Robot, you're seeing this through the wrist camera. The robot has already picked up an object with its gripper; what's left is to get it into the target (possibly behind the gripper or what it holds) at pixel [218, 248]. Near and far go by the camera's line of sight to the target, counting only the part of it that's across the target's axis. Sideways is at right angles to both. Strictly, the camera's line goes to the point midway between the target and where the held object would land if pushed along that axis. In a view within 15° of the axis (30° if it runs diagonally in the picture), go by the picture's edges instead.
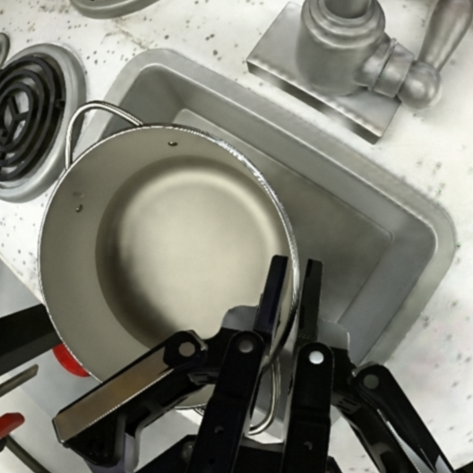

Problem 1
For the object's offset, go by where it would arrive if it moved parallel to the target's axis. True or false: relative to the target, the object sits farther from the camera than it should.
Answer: True

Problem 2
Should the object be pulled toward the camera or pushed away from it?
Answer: pulled

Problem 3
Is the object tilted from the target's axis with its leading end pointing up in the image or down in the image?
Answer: Down

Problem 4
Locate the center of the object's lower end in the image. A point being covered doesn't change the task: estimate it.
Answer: [192, 258]

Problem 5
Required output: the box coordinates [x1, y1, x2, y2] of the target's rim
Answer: [45, 58, 445, 432]

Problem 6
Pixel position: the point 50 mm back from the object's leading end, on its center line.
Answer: [155, 271]

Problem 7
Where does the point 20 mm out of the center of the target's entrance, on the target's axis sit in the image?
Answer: [209, 252]

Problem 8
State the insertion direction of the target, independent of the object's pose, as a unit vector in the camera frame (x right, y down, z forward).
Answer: [0.10, -0.03, 0.99]

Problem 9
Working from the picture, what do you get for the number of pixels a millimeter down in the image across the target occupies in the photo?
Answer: 1.7

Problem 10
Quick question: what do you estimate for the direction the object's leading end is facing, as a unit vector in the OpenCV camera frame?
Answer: [0.12, -0.01, 0.99]

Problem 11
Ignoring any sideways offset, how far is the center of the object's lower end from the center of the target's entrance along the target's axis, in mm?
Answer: 5 mm

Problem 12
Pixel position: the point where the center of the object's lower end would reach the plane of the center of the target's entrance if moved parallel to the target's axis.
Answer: [194, 257]
